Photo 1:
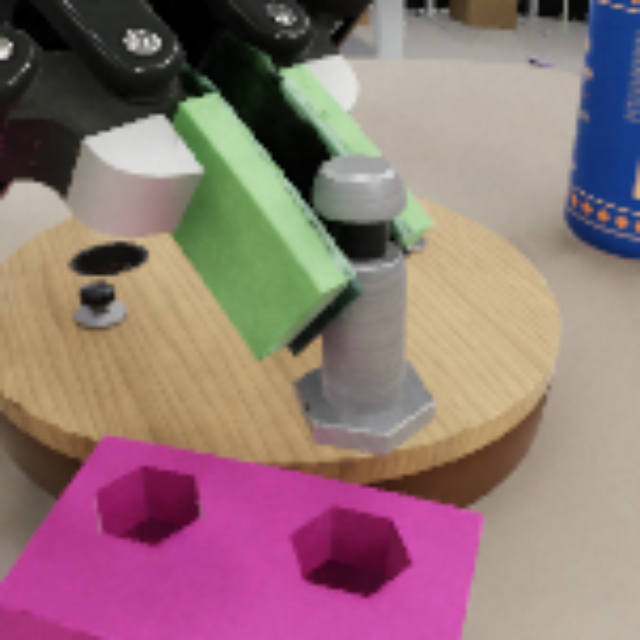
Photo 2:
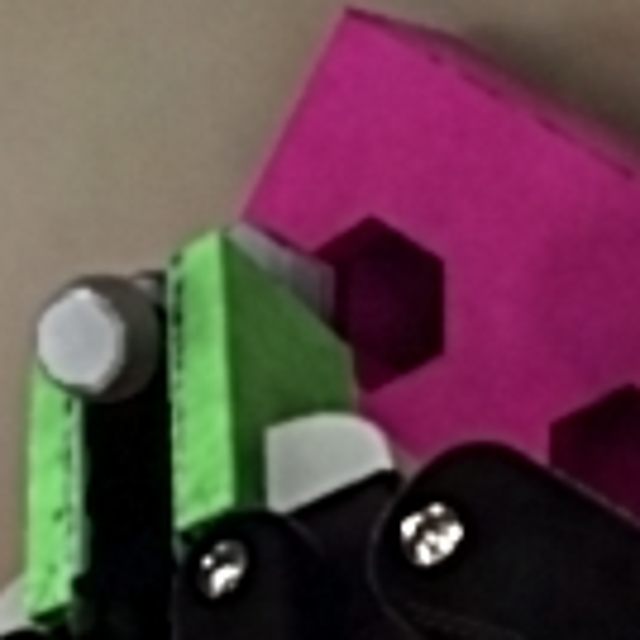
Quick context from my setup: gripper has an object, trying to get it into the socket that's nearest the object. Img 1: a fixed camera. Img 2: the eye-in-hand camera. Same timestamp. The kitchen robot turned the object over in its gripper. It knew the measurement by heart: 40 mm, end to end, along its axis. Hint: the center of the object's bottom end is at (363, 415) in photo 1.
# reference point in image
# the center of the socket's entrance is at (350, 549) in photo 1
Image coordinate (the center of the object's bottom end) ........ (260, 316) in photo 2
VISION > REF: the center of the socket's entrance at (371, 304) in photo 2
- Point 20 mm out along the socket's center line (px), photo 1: (359, 463)
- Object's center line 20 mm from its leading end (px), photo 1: (362, 301)
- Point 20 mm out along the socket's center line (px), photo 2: (300, 313)
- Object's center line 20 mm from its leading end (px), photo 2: (178, 327)
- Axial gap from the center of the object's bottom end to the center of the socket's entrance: 29.7 mm
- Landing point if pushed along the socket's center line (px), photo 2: (370, 303)
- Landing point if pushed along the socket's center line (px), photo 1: (350, 549)
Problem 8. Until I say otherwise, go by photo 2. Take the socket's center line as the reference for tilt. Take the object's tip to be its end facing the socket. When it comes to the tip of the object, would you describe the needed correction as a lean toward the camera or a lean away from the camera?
Toward
